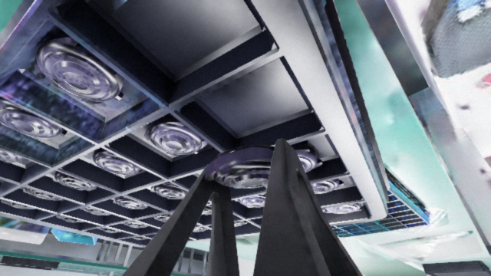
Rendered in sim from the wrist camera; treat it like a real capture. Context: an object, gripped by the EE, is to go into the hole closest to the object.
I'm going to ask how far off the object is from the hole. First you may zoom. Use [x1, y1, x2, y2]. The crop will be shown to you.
[140, 0, 370, 230]
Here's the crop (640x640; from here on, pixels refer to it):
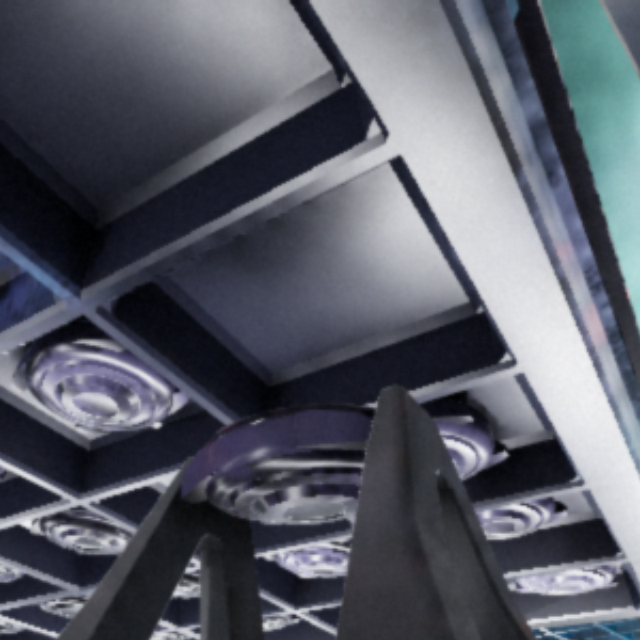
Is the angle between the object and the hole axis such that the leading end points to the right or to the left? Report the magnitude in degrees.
7° left
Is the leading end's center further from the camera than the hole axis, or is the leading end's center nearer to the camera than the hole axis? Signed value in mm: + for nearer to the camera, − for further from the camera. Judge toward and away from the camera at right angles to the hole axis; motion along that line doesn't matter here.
-0.3
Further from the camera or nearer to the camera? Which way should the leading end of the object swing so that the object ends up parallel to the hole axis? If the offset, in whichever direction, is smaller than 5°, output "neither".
Further
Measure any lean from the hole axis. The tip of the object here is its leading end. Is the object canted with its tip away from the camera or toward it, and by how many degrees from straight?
Tip toward the camera, 9°
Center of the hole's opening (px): [312, 338]
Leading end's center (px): [308, 445]
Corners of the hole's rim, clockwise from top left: [93, 309], [399, 156], [517, 365], [262, 443]
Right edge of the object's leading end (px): [414, 437]
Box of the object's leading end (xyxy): [201, 398, 415, 480]
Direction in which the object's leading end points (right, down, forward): [-0.08, -0.89, 0.45]
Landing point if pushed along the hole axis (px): [312, 338]
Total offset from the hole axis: 0.3 mm
